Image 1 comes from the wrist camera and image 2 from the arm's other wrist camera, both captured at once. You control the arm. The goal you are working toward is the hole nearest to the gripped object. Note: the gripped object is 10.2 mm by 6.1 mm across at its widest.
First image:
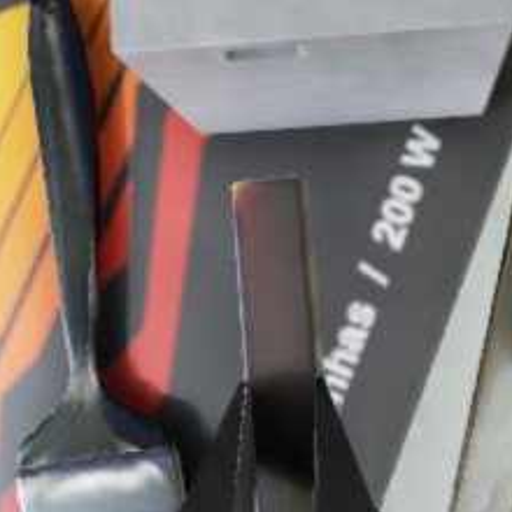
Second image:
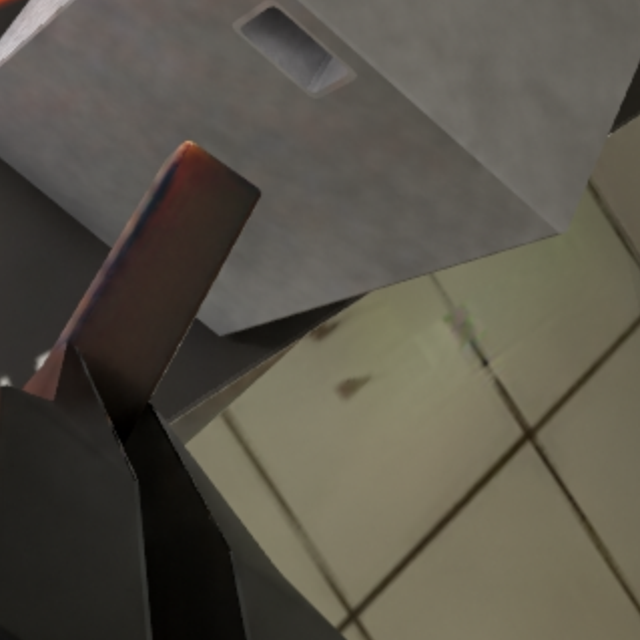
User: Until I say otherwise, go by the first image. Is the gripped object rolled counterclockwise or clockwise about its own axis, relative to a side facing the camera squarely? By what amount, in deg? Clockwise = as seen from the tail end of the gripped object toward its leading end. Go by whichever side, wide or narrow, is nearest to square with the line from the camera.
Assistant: counterclockwise, 13°
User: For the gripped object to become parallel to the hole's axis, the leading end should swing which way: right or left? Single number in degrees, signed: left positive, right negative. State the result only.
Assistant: -1
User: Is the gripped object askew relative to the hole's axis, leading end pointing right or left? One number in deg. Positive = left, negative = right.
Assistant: 1
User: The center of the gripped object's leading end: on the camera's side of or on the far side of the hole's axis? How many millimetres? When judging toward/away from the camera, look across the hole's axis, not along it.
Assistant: far side, 0.4 mm
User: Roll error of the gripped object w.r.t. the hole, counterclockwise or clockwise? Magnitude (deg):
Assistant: counterclockwise, 7°
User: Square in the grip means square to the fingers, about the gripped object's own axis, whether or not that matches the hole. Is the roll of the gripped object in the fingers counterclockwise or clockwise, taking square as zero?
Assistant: counterclockwise
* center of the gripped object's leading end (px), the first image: (269, 180)
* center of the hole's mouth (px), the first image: (263, 53)
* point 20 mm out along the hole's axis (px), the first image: (271, 188)
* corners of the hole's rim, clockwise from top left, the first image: (220, 50), (300, 44), (305, 55), (227, 62)
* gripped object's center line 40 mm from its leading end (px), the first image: (293, 476)
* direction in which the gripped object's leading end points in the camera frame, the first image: [-0.07, -0.96, 0.28]
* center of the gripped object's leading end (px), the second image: (216, 172)
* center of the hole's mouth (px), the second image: (293, 50)
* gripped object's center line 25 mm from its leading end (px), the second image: (107, 363)
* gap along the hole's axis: 18.8 mm
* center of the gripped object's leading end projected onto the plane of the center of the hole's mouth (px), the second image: (290, 50)
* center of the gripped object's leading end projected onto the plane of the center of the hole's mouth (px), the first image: (262, 54)
